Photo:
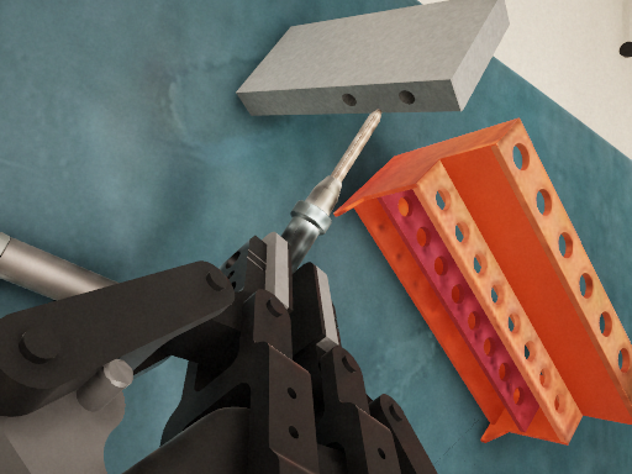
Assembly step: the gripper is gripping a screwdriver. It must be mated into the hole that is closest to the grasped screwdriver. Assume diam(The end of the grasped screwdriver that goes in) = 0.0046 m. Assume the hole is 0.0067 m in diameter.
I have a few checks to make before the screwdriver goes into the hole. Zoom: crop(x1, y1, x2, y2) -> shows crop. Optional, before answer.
crop(330, 50, 460, 180)
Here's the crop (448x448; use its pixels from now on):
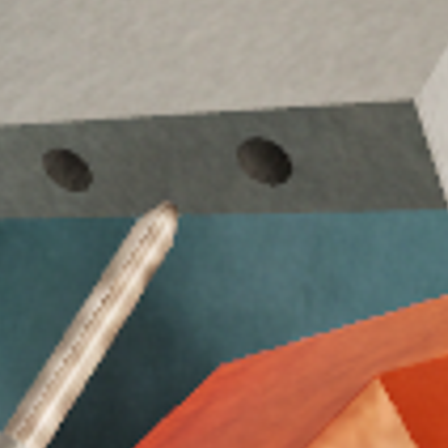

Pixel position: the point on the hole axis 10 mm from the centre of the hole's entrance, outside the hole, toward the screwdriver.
[226, 223]

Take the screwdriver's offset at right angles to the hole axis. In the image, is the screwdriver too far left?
Yes

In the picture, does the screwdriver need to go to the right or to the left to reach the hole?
It needs to go to the right.

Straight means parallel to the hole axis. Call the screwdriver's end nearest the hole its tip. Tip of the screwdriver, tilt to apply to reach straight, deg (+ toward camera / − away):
-7°

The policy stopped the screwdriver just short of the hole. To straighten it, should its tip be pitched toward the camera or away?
Its tip should be pitched away from the camera.

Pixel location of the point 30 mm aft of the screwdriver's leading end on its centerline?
[35, 421]

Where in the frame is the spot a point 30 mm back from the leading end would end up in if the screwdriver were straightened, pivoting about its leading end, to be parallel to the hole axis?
[43, 405]

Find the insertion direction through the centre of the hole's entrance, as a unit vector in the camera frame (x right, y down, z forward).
[0.48, -0.77, 0.42]

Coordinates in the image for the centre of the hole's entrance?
[264, 162]

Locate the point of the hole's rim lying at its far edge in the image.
[253, 179]

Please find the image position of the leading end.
[170, 208]

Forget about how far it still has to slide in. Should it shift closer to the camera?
Yes

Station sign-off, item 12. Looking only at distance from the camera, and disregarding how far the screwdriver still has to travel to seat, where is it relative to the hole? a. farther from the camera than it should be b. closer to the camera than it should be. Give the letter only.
a

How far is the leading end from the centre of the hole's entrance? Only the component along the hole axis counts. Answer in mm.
9 mm

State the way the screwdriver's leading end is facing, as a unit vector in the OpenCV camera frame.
[0.51, -0.81, 0.30]

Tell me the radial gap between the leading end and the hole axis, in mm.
7 mm
